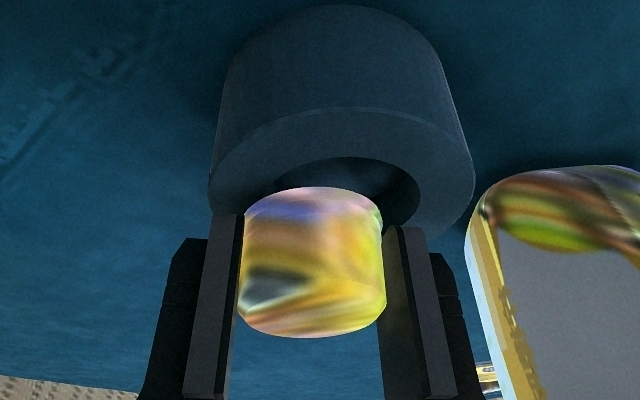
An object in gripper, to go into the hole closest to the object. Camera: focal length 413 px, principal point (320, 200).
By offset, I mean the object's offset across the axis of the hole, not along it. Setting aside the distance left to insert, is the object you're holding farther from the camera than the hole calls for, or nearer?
Farther

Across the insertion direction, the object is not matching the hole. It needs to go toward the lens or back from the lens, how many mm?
Toward the lens, 2.0 mm.

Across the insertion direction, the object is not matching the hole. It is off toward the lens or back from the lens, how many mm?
Back from the lens, 2.0 mm.

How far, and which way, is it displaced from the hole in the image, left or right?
7.6 mm left
